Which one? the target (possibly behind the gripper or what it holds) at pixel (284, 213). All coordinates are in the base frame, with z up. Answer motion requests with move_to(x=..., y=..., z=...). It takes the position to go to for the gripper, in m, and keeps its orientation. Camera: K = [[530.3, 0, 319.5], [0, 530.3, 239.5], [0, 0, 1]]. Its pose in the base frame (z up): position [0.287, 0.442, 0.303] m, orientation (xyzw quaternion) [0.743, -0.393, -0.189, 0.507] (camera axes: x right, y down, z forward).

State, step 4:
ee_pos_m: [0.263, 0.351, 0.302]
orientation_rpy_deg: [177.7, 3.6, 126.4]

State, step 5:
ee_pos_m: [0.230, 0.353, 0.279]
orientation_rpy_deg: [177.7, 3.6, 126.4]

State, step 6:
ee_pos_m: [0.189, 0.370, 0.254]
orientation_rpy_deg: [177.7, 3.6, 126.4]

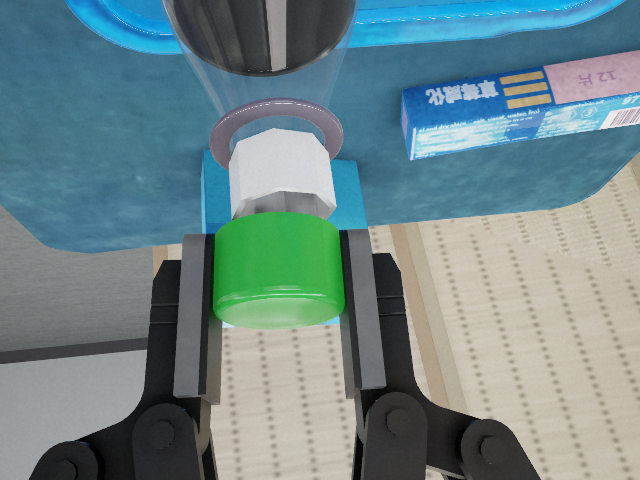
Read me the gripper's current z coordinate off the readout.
0.254
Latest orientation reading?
[177.7, 3.6, 126.4]
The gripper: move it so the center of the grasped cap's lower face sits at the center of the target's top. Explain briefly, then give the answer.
Now at [0.189, 0.370, 0.254]
Move by [0.006, 0.001, -0.004]
x: 0.189 + 0.006 = 0.195
y: 0.370 + 0.001 = 0.371
z: 0.254 - 0.004 = 0.250
Answer: move_to(x=0.195, y=0.371, z=0.250)
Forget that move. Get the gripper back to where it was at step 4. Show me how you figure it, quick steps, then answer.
Now at [0.189, 0.370, 0.254]
Move by [0.074, -0.019, 0.048]
x: 0.189 + 0.074 = 0.263
y: 0.370 - 0.019 = 0.351
z: 0.254 + 0.048 = 0.302
Answer: move_to(x=0.263, y=0.351, z=0.302)
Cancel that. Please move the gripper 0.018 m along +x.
move_to(x=0.207, y=0.370, z=0.254)
